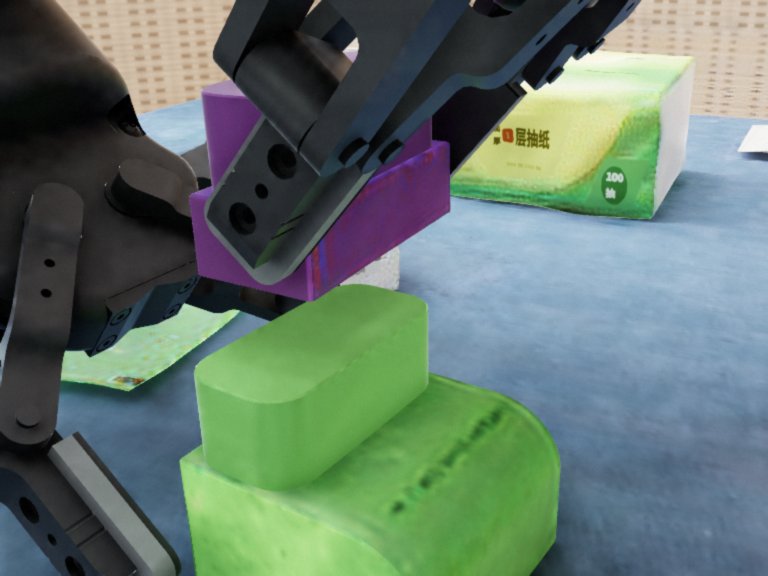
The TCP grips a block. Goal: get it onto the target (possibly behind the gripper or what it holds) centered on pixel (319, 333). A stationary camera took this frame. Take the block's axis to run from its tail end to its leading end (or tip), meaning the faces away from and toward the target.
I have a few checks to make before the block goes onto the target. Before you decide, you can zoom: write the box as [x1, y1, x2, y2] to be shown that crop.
[90, 70, 510, 490]
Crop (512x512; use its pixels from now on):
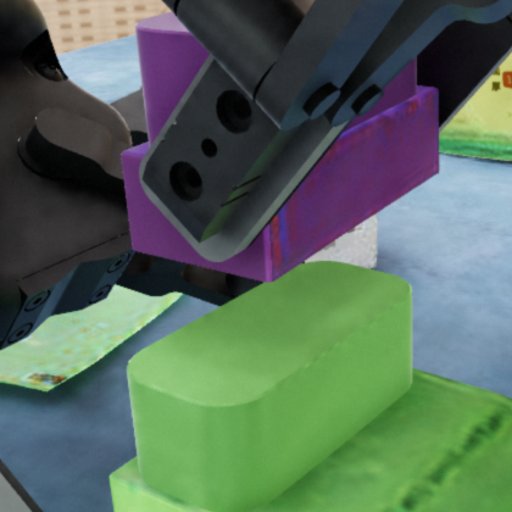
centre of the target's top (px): (280, 321)
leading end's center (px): (297, 211)
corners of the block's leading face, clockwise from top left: (129, 252), (317, 156), (440, 175), (271, 286)
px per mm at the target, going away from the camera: 2.3
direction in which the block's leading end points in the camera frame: [0.03, 0.92, 0.40]
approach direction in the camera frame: [0.02, 0.92, 0.39]
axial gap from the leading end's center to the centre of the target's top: 14.4 mm
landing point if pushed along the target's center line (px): (301, 276)
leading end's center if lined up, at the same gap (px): (276, 250)

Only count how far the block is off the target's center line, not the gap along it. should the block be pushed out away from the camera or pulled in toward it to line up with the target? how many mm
pulled in toward the camera, 20.5 mm

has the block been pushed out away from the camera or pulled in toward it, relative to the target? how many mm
pushed out away from the camera, 20.5 mm

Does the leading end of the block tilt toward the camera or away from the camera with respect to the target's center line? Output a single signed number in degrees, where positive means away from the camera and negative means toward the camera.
1

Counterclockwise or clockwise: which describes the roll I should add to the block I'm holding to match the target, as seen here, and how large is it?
Clockwise, 4°.

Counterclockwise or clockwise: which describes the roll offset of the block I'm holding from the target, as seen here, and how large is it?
Counterclockwise, 4°.

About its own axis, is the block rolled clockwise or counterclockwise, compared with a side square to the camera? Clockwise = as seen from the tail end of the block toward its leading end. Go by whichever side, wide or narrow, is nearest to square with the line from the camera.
clockwise
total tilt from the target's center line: 1 degree
